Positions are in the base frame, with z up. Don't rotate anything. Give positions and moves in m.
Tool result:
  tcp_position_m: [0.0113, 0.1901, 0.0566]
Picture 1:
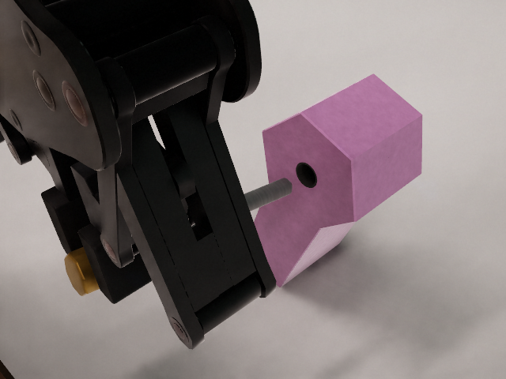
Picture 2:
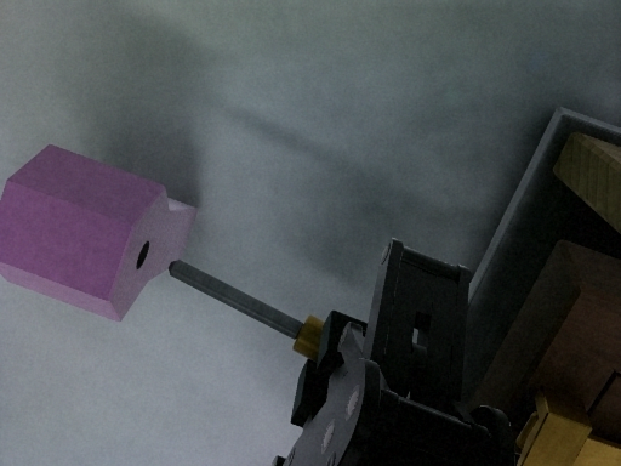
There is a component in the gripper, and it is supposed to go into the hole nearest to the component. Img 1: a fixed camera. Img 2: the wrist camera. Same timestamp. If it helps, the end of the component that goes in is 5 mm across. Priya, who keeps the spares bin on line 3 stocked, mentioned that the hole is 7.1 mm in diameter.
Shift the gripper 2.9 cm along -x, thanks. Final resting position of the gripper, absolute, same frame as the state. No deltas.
[-0.0177, 0.1901, 0.0566]
